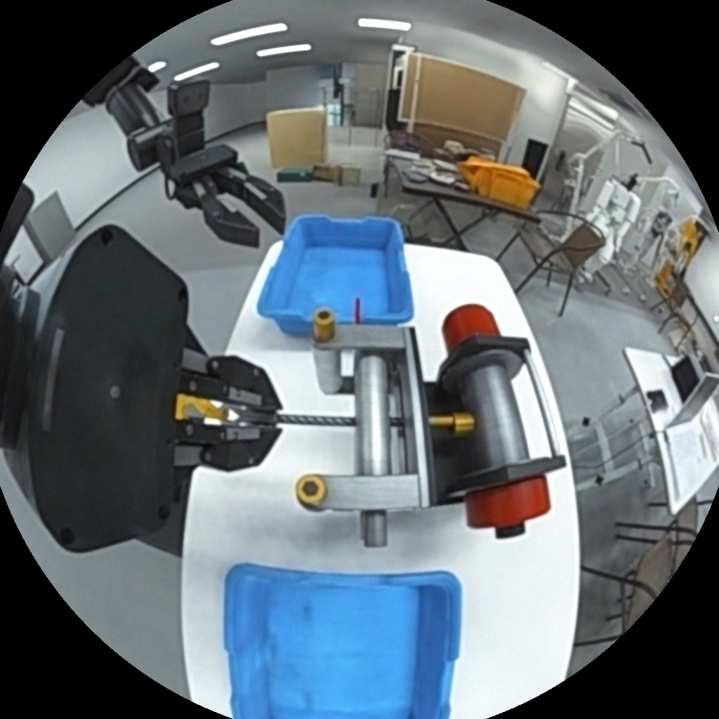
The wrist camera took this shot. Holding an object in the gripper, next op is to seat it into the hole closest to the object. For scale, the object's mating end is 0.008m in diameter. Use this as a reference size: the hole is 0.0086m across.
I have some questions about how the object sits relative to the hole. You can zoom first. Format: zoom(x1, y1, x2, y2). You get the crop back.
zoom(400, 380, 500, 480)
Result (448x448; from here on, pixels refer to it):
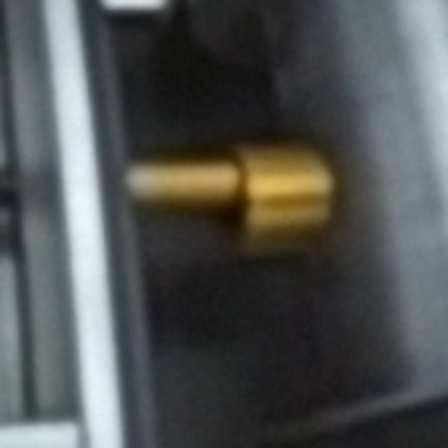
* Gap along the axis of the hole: 1 mm

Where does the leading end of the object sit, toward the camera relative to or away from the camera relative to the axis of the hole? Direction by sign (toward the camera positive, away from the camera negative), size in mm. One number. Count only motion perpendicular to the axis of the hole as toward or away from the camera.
4

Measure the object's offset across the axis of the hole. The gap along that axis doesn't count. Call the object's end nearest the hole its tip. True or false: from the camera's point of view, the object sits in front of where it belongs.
True
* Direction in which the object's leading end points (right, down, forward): [1.00, 0.04, 0.09]
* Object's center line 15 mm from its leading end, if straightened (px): [156, 186]

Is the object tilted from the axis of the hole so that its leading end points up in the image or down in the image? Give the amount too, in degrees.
Down, 0.2°
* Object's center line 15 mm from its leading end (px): [158, 185]
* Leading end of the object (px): [232, 183]
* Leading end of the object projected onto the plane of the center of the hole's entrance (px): [237, 182]
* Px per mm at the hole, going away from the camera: 2.0
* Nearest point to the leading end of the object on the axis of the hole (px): [224, 202]
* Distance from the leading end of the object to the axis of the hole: 6 mm
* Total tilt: 3.1°
